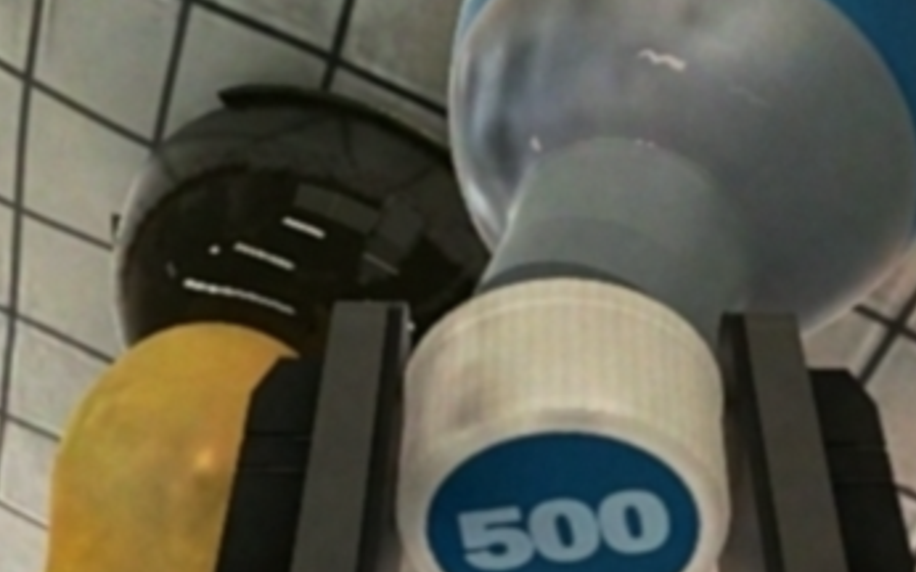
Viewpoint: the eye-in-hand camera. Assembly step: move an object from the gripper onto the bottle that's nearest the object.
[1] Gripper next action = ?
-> Swing the object's back end 17° left and 7° farther from the camera, pivoting on its leading end. Then guide it straight on.

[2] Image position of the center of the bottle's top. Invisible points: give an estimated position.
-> [579, 361]

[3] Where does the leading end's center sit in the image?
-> [562, 402]

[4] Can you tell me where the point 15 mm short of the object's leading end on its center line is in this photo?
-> [563, 514]

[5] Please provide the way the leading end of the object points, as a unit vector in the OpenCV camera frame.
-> [-0.01, -0.65, 0.76]

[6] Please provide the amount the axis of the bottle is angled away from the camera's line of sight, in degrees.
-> 45°

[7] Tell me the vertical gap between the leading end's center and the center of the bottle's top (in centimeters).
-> 0.6 cm

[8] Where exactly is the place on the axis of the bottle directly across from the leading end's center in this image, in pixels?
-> [559, 401]

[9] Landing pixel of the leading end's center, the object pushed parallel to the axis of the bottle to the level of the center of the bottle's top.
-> [581, 361]
